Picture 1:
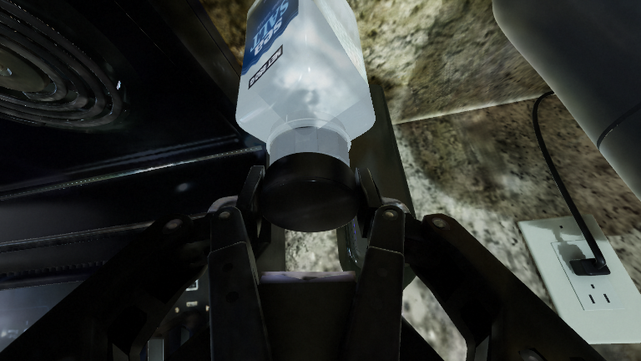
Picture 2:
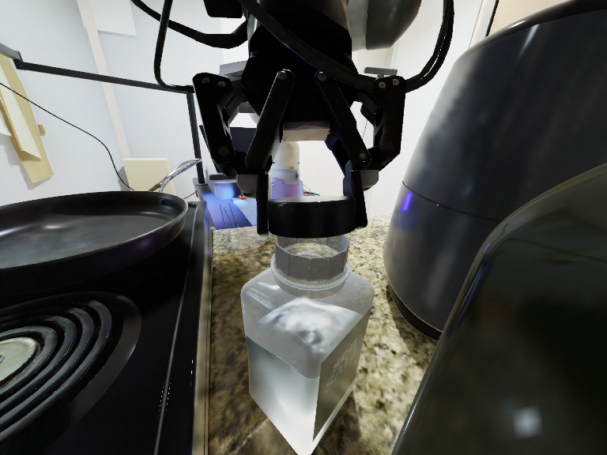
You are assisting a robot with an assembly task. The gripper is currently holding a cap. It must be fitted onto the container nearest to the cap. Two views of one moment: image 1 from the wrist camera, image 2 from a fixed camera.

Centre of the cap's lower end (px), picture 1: (310, 184)
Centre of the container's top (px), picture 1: (310, 172)
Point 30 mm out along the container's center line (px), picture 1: (313, 220)
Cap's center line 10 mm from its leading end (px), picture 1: (310, 198)
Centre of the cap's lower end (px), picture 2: (311, 228)
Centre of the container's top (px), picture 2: (311, 238)
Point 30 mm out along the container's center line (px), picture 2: (314, 194)
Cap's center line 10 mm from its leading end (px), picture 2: (311, 212)
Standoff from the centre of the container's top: 7.7 mm
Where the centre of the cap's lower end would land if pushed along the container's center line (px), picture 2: (311, 238)
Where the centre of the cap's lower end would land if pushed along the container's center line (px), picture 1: (309, 173)

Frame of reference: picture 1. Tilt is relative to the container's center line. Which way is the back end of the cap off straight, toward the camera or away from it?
Toward the camera, by 13°.

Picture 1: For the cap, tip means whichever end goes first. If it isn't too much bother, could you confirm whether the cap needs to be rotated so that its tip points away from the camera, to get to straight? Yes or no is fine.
No
